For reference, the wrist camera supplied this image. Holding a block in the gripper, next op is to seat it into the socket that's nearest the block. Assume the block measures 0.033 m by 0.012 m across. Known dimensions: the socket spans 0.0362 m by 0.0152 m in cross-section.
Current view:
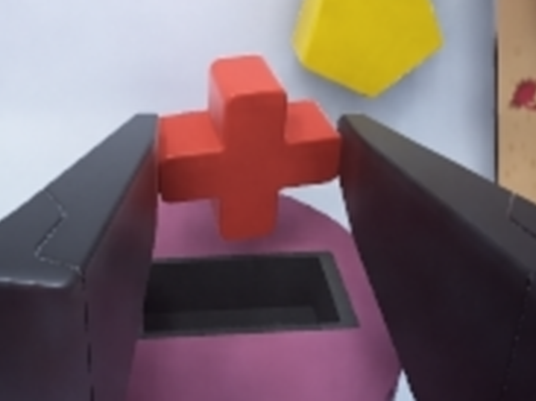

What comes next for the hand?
Roll the block 7.3 degrees clockwise, as seen from its rear end. Shift the block 8.4 mm toward the camera. Then push it straight in.
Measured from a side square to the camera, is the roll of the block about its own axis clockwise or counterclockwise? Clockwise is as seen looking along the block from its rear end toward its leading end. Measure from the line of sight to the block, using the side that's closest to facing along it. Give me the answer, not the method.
Counterclockwise
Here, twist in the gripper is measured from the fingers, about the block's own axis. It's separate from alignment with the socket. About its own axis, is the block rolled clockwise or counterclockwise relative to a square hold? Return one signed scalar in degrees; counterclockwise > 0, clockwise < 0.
11.5
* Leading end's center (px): [239, 216]
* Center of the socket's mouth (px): [234, 291]
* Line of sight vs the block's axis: 45.3 degrees
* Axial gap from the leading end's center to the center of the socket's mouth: 10.7 mm
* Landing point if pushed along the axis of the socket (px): [237, 257]
